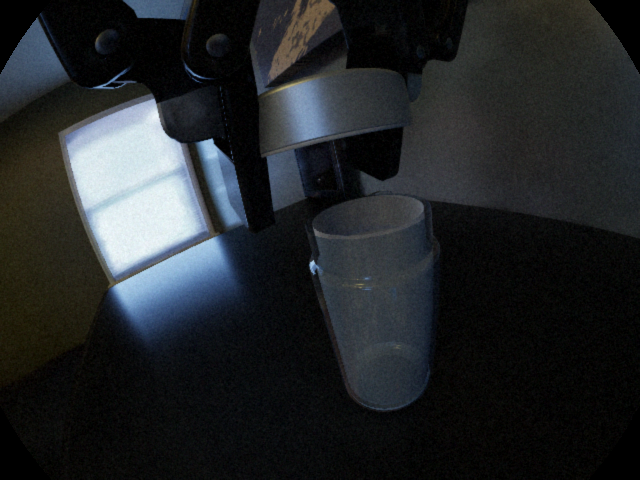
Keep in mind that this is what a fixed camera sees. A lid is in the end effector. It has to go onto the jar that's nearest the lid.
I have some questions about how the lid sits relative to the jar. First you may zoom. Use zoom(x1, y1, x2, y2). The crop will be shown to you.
zoom(170, 30, 480, 340)
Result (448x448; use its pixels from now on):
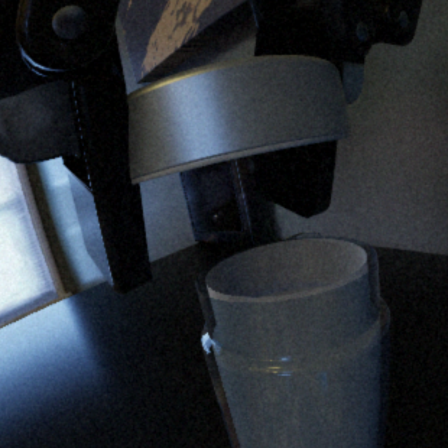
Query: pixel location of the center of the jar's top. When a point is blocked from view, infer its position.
(292, 309)
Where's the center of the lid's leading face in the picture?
(232, 158)
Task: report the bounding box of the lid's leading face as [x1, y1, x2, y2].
[115, 137, 352, 189]
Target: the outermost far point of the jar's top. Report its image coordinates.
(284, 277)
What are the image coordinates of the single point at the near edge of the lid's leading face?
(225, 161)
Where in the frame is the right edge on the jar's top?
(381, 293)
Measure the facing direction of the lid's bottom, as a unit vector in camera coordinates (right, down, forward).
[0.23, 0.89, 0.38]
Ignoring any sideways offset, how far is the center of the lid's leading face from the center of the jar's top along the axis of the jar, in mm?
35 mm
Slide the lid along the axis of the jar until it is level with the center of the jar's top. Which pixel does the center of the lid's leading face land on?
(267, 324)
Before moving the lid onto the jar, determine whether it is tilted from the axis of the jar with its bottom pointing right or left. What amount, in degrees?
Right, 1°
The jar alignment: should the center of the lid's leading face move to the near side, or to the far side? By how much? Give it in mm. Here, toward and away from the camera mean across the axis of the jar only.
Far side, 5 mm
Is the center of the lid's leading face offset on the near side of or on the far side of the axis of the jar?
Near side
